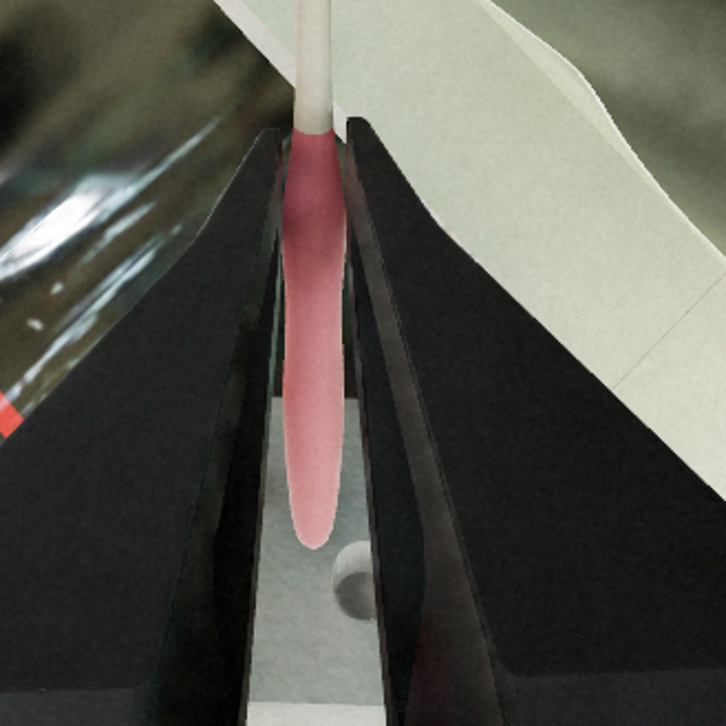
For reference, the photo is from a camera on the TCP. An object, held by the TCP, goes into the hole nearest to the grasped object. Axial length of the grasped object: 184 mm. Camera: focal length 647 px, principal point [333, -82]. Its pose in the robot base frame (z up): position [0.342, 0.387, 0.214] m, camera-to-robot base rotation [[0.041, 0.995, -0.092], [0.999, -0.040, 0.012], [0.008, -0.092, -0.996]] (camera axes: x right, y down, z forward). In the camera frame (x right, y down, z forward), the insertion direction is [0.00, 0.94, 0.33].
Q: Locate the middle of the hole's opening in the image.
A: [365, 578]

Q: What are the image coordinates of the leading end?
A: [313, 541]

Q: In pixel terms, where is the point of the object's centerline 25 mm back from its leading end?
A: [313, 468]

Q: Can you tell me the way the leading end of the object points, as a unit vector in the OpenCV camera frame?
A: [-0.01, 0.94, 0.35]

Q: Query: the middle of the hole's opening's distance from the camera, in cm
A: 20.1 cm

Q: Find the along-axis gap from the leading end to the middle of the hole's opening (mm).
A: 7.4

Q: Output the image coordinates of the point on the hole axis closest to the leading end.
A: [365, 558]

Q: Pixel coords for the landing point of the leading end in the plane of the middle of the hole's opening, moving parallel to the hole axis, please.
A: [314, 562]

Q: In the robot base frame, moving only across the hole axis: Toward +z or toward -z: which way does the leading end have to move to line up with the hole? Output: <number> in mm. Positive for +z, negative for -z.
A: 2.7

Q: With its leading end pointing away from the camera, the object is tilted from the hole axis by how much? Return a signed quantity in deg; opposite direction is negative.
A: 1

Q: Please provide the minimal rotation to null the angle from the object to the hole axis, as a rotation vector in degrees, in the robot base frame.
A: [0, -1, 1]

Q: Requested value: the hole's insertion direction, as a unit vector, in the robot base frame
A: [0.91, -0.03, -0.42]

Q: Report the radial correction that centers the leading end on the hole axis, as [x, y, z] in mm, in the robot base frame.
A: [1.6, 11.2, 2.7]

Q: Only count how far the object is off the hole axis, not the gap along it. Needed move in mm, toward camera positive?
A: 2.7 mm

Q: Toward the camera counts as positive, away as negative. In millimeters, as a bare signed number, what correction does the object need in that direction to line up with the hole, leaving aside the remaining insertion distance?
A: 2.7

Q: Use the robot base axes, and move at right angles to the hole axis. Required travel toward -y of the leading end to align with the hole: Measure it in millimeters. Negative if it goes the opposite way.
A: -11.2

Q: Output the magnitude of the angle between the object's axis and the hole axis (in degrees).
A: 1

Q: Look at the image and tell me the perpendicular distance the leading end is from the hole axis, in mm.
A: 11.6
